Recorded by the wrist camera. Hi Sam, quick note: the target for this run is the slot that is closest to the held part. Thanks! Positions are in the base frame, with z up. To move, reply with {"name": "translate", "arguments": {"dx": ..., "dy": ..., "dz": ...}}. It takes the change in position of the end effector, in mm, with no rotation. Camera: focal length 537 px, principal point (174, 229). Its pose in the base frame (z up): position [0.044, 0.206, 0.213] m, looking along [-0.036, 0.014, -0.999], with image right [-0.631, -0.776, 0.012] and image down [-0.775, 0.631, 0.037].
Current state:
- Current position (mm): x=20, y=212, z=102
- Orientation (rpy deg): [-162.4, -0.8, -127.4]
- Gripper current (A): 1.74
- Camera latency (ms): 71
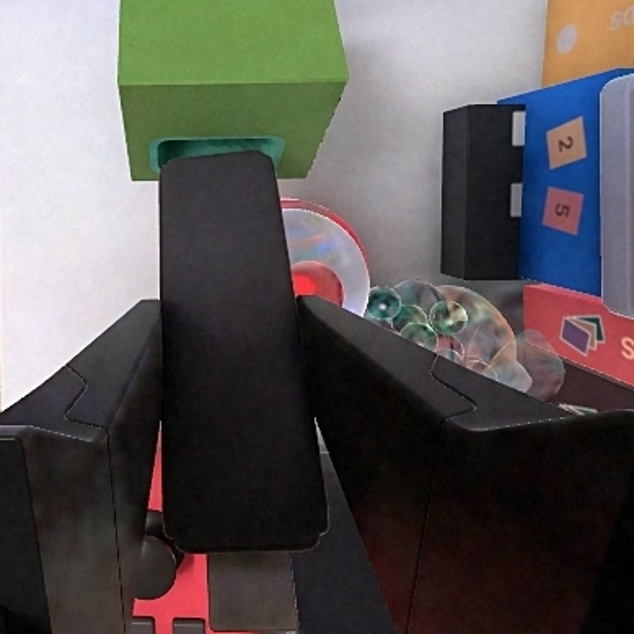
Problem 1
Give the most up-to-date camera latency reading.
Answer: 71 ms
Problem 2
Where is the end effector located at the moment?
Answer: x=20, y=212, z=102
